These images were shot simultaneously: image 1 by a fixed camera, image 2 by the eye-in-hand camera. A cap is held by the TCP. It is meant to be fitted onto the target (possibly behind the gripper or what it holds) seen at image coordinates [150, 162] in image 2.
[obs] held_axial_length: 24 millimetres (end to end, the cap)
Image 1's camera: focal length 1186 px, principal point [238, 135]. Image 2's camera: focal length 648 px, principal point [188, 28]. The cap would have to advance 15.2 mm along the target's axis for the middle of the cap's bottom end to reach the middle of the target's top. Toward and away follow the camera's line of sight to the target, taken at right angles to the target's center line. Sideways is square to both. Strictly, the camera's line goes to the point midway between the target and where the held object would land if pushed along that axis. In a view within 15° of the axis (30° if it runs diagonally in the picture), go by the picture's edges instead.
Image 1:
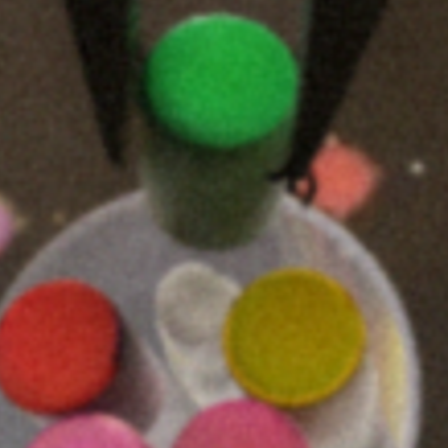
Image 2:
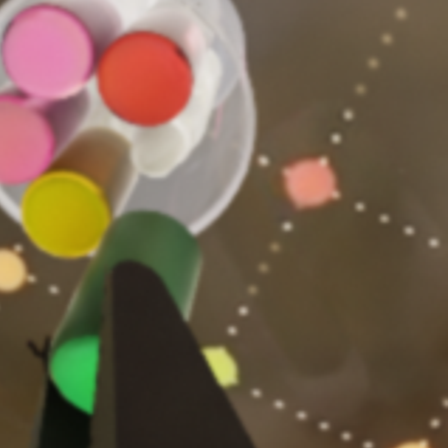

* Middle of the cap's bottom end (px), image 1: [213, 185]
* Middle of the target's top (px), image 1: [184, 287]
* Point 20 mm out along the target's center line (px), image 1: [147, 228]
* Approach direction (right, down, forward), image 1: [0.16, 0.44, 0.89]
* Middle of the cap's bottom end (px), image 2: [151, 252]
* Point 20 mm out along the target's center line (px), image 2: [126, 213]
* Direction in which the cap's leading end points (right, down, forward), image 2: [0.19, -0.37, 0.91]
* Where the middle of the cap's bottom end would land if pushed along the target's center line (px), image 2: [166, 209]
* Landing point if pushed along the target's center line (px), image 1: [235, 233]

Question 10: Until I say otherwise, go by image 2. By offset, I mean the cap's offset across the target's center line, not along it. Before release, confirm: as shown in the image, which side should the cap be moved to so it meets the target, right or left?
Left

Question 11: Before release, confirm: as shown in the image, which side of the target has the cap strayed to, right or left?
Right

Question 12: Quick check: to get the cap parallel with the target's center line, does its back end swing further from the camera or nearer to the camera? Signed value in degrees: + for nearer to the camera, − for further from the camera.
12

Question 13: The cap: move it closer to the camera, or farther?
Closer

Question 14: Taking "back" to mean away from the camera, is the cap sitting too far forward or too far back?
too far back
